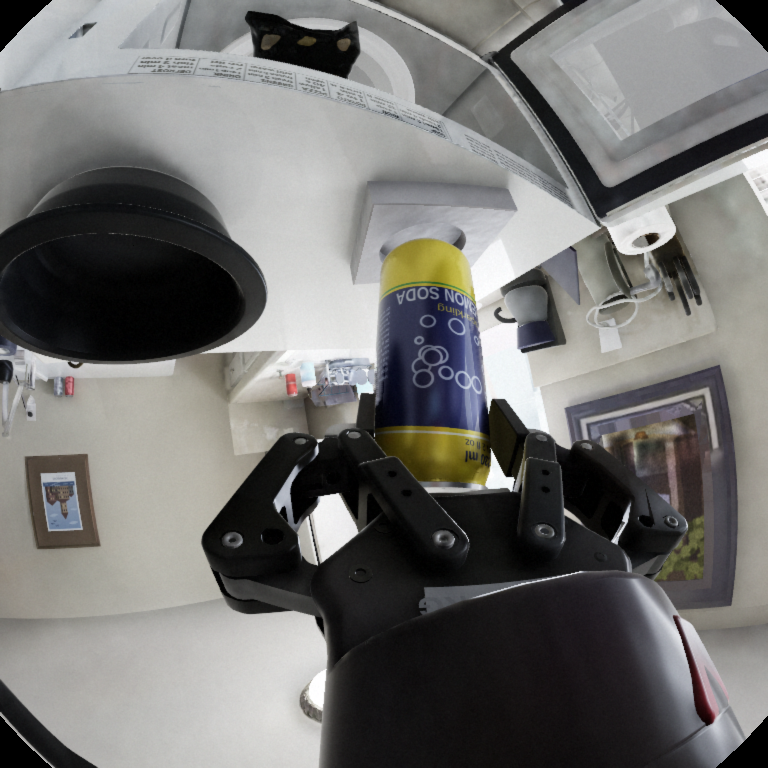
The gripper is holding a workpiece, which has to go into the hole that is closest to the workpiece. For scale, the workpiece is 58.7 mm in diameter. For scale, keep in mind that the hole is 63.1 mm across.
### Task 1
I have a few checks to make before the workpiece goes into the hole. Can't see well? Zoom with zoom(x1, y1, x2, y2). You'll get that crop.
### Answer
zoom(220, 170, 630, 580)
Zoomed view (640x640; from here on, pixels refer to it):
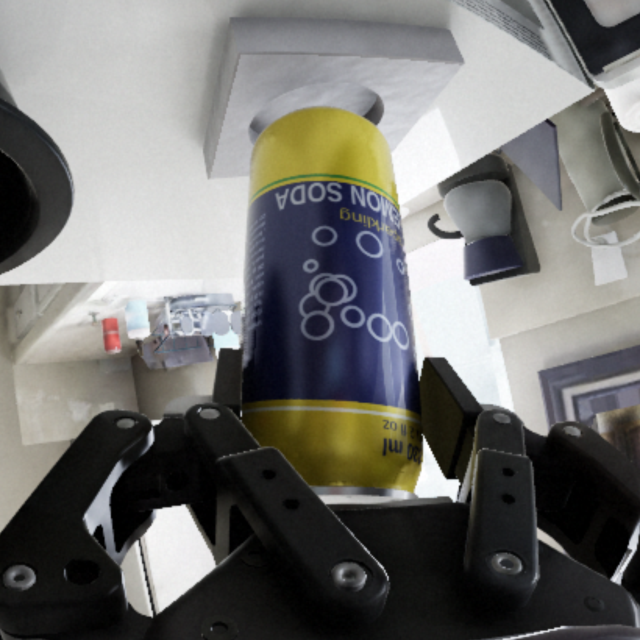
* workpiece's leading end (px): (320, 149)
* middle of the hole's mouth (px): (317, 123)
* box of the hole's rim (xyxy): [248, 82, 384, 157]
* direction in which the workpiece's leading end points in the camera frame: [0.04, -0.90, 0.44]
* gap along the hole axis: 18.8 mm
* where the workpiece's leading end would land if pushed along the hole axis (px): (310, 113)
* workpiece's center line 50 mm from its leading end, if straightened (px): (348, 258)
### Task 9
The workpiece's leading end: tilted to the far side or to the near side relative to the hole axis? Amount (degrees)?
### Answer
far side, 18°
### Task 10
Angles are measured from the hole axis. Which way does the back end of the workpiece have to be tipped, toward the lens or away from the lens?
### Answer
Away from the lens
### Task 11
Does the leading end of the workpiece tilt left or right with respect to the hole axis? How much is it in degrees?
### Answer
right, 8°
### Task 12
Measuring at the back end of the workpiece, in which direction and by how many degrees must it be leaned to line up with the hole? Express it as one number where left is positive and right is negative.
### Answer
-8°
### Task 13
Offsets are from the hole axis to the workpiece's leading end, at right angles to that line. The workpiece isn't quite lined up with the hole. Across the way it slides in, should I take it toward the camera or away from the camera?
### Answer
away
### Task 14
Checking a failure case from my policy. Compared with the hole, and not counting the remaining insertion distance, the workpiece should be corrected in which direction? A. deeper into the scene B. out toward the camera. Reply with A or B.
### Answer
A
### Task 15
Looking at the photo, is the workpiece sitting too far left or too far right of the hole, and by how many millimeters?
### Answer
Too far left, 1.4 mm
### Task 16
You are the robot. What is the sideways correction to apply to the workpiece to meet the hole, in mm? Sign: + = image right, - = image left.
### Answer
+1.4 mm
